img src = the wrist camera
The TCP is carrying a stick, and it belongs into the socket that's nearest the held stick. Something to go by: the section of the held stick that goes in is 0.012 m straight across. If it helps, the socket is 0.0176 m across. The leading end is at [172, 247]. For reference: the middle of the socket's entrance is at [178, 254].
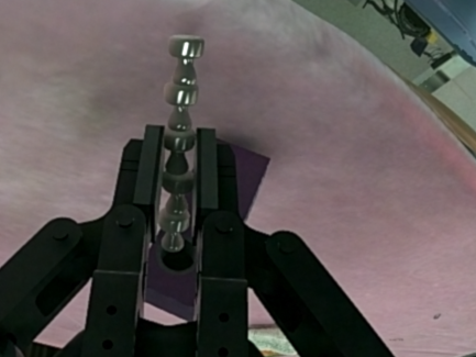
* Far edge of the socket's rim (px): [179, 238]
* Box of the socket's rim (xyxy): [160, 238, 196, 270]
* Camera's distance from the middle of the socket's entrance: 22.2 cm
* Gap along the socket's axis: 39 mm
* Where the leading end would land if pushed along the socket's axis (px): [170, 281]
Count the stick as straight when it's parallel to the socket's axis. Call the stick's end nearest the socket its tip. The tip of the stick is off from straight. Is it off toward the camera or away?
toward
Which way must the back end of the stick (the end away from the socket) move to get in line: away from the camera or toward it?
Toward it
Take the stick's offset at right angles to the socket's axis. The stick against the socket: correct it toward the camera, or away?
away
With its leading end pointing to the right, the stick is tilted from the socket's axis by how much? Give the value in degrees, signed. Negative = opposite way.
0
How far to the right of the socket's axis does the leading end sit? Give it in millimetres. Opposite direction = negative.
-3
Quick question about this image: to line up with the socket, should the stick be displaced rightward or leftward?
It should be displaced rightward.
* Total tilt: 31 degrees
